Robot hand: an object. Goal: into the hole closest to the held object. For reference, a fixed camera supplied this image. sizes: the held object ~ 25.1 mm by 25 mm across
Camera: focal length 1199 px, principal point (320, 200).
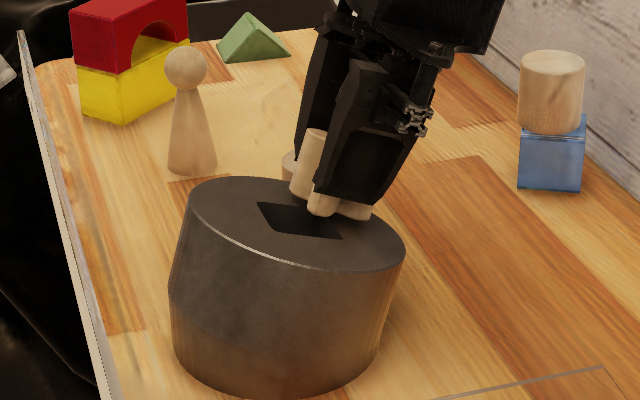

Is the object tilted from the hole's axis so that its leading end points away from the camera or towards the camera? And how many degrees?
towards, 0.3°
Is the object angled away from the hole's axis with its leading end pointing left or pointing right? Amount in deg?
left, 1.5°
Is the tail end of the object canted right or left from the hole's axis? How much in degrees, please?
right, 1.5°
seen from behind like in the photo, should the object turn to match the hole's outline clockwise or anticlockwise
clockwise
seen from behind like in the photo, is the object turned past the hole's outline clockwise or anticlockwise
anticlockwise
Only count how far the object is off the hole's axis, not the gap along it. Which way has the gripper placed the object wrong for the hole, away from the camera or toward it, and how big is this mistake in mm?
Away from the camera, 18.4 mm.
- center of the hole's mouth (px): (298, 220)
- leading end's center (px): (327, 205)
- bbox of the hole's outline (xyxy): [254, 200, 344, 240]
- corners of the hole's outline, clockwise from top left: (254, 200), (322, 209), (344, 240), (273, 231)
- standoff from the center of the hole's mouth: 2.1 mm
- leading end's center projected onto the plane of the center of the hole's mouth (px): (326, 210)
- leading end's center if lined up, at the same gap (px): (300, 214)
